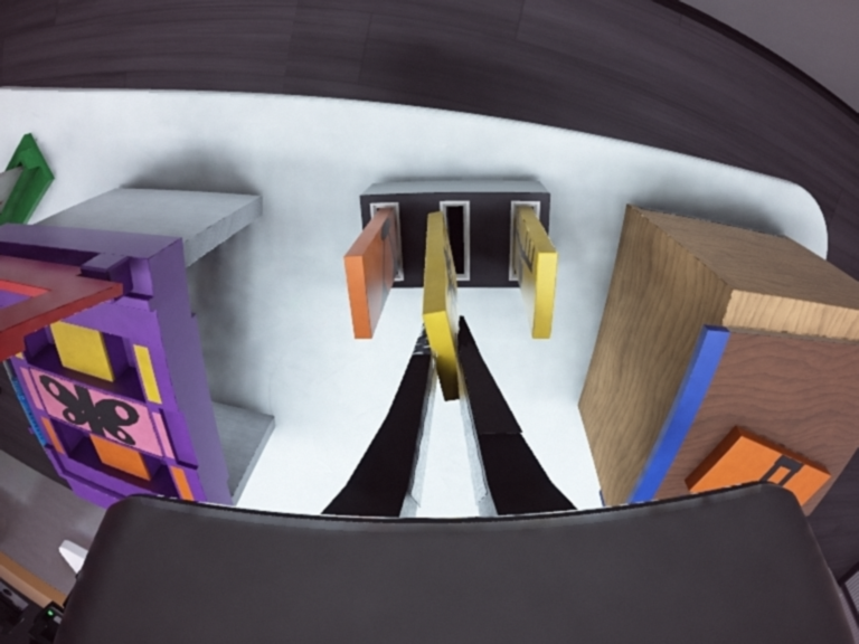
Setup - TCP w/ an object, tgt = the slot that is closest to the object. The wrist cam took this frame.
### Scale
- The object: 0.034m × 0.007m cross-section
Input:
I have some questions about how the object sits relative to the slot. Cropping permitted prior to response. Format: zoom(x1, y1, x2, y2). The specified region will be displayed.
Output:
zoom(310, 170, 560, 420)
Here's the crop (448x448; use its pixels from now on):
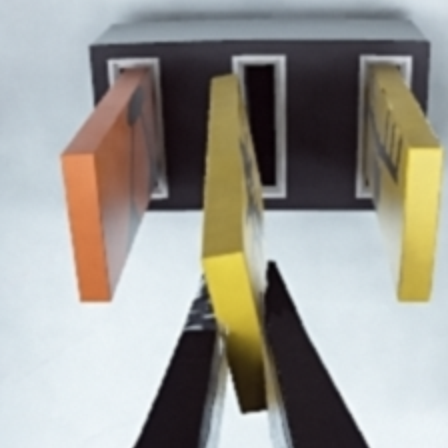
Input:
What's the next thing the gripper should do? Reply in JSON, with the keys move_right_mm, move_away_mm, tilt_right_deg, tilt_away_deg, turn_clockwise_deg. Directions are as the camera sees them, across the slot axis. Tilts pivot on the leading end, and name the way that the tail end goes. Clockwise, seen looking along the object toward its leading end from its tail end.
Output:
{"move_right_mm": 6.1, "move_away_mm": -0.8, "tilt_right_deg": -4, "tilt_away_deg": -3, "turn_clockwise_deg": 9}
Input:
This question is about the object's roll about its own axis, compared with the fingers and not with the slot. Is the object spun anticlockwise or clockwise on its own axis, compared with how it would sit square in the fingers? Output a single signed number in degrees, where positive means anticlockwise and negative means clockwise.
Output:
10
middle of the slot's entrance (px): (260, 128)
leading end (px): (237, 133)
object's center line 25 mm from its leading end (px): (238, 172)
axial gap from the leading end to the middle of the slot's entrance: 5 mm
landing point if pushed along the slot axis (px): (238, 128)
